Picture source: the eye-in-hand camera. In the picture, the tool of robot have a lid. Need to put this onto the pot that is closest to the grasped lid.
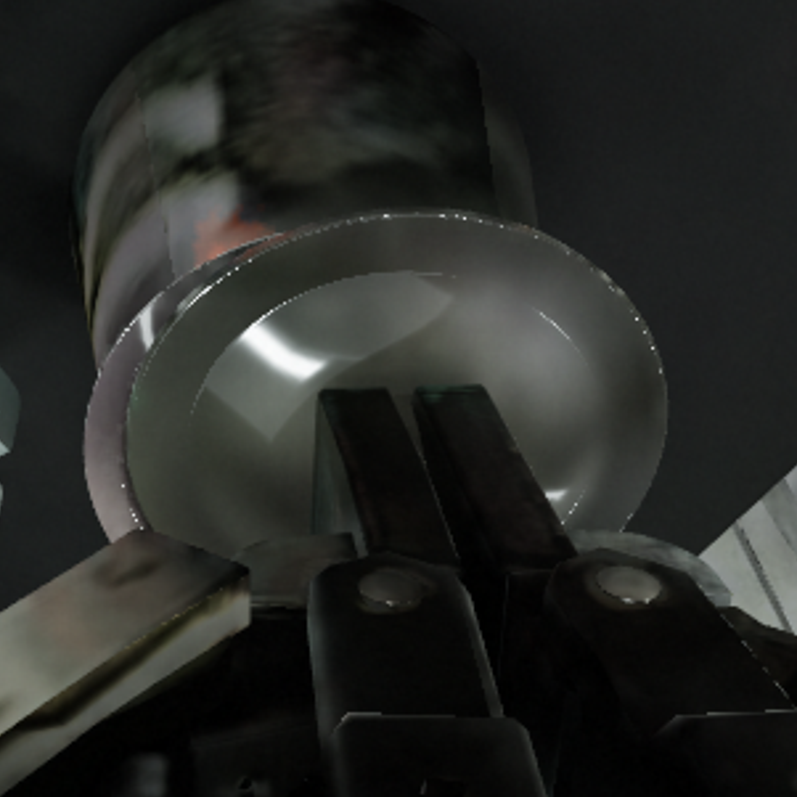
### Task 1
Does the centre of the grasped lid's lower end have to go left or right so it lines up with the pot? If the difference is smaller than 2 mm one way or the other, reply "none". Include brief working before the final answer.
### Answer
Leading end at (392, 435), pot at (338, 456)
Gap along the axis ≈ 3.6 mm
Pushed straight on, it lands at (388, 418)
Its miss has a component of 55.9 px right
Scale that way ≈ 9.46 px/mm
Offset = 55.9 / 9.46 = 5.9 mm
Answer: Left
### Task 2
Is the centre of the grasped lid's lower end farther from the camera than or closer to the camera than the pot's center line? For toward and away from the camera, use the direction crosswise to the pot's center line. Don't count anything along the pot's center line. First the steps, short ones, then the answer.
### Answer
Leading end at (392, 435), pot at (338, 456)
Gap along the axis ≈ 3.6 mm
Pushed straight on, it lands at (388, 418)
Its miss has a component of 30.2 px closer to the camera
Scale that way ≈ 7.93 px/mm
Offset = 30.2 / 7.93 = 3.8 mm
Answer: Closer
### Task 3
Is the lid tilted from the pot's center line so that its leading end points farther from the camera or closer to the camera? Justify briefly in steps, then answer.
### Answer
If it were straight, the lid would be seen about 32° from end-on
It's seen about 38° from end-on
Its back end leans 38 - 32 = 6° farther from the camera, so its leading end points closer to the camera
Answer: Closer
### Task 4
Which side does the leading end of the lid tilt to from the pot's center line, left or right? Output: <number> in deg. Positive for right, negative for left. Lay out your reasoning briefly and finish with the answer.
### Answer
Leading end at (392, 435)
10 mm back along its center line: (402, 496)
If it were straight, that would be at (402, 488)
The difference has a component of 2.0 px left
At about 10.2 px/mm, that's 2.0 / 10.2 = 0.2 mm
Its back end leans asin(0.2 / 10) = 1° that way, so its leading end points right
Answer: 1
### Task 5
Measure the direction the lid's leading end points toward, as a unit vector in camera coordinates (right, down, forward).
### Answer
[0.03, -0.58, 0.82]
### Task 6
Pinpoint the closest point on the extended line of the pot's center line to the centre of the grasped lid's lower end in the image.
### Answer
(341, 474)
